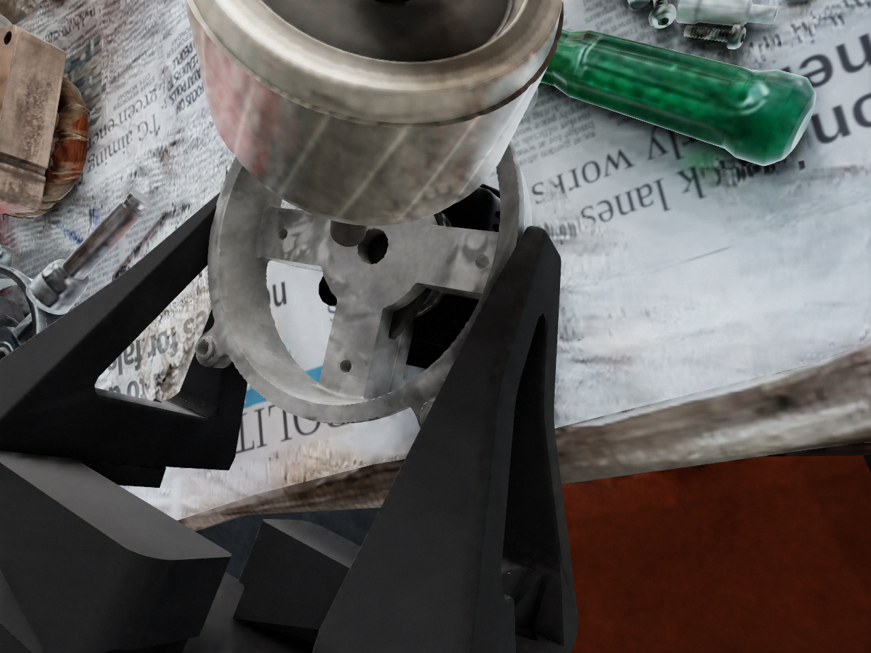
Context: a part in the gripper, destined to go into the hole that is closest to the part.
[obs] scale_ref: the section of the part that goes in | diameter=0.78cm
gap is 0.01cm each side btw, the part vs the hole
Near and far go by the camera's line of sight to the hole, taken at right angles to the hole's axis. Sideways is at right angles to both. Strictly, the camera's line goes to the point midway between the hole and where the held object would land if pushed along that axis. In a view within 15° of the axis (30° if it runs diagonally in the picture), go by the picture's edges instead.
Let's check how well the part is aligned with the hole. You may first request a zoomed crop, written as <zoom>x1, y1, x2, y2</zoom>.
<zoom>240, 120, 450, 330</zoom>
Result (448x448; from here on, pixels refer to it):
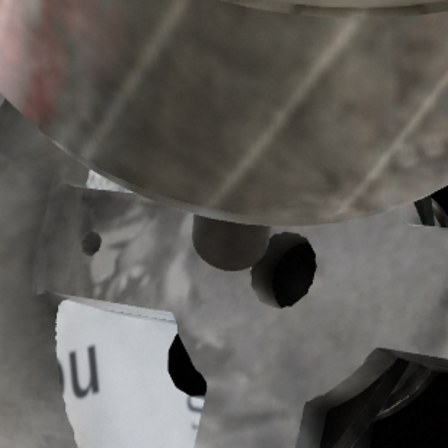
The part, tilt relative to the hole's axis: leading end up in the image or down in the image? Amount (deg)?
28° down
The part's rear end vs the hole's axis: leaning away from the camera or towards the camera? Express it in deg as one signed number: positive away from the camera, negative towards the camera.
-31
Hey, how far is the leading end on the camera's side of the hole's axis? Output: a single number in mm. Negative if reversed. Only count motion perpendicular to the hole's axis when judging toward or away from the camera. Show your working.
Leading end at (230, 237), hole at (282, 269)
Gap along the axis ≈ 7.9 mm
Pushed straight in, it lands at (274, 256)
Its miss has a component of 13.2 px away from the camera
Scale that way ≈ 7.51 px/mm
Offset = 13.2 / 7.51 = 1.8 mm
Final answer: -1.8
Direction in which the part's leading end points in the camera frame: [-0.20, 0.34, 0.92]
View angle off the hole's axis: 37°
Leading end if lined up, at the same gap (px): (239, 251)
